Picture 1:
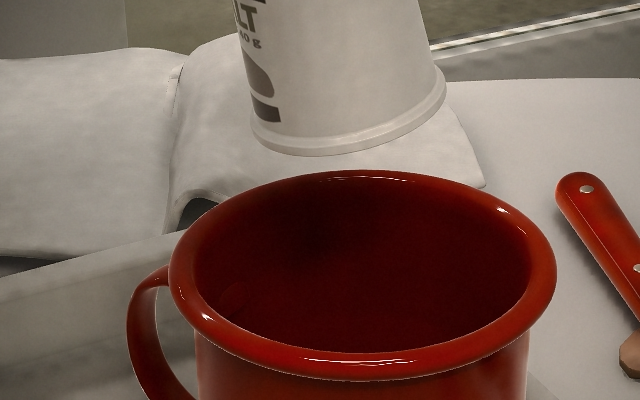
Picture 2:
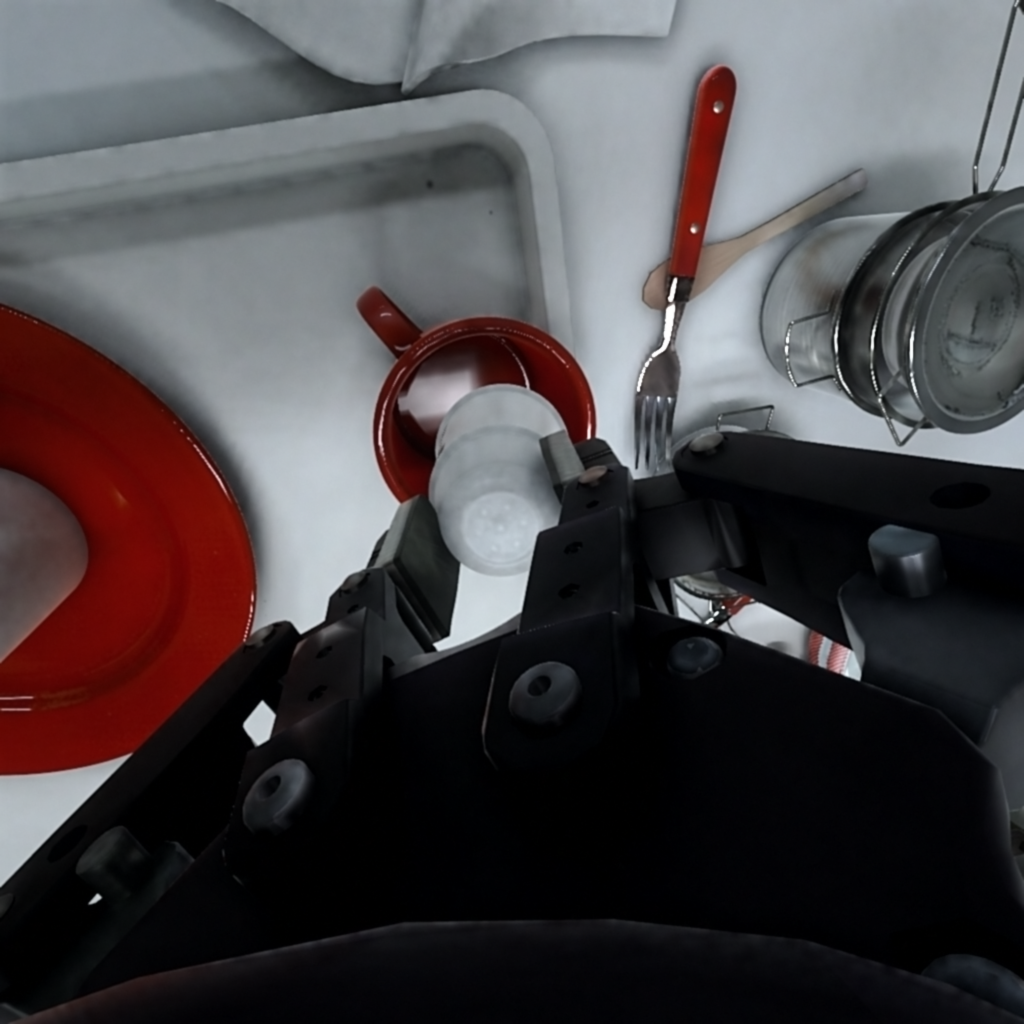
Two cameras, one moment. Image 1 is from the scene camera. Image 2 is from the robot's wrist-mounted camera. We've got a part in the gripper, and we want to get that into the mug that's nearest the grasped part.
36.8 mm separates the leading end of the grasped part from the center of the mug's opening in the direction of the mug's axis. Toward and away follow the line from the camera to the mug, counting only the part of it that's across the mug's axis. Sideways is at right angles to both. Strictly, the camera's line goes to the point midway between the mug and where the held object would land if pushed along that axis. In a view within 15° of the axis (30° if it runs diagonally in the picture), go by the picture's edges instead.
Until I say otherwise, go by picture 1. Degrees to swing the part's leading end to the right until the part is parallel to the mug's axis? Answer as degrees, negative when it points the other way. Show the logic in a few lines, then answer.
Leading end at (348, 108)
20 mm back along its center line: (330, 29)
If it were straight, that would be at (346, 27)
The difference has a component of 16.0 px to the left
At about 4.48 px/mm, that's 16.0 / 4.48 = 3.6 mm
Its back end leans asin(3.6 / 20) = 10° that way, so its leading end points to the right
Answer: -10

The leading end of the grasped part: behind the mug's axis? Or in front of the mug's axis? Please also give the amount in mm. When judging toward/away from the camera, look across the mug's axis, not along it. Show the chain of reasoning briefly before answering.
Picture 1: leading end at (348, 108), mug at (363, 257)
Picture 2: leading end at (502, 451), mug at (490, 437)
Let g be the gap along the axis, d the offset away from picture 1's camera, and s the offset to the right in picture 1
s ≈ -2.5 mm
In picture 1 it looks 34.1 mm out along the axis: 0.86 g + 0.51 d = 34.1
In picture 2 it looks 6.3 mm out along the axis: 0.31 g - 0.69 d + 0.66 s = 6.3
Solving: g = 36.7 mm, d = 5.0 mm
Answer: behind, 5.0 mm

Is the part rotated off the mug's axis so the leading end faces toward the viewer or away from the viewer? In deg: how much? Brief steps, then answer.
If it were straight, the part would be seen about 64° from end-on
It's seen about 64° from end-on
Its back end leans 64 - 64 = 0°
Answer: 0°
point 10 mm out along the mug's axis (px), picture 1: (362, 220)
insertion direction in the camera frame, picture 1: [0.03, 0.88, 0.48]
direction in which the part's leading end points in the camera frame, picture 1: [0.21, 0.86, 0.47]
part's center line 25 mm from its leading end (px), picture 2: (502, 472)
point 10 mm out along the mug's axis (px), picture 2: (494, 444)
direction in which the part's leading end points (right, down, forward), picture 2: [-0.01, -0.35, 0.94]
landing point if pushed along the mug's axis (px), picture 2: (487, 424)
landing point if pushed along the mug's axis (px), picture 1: (352, 247)
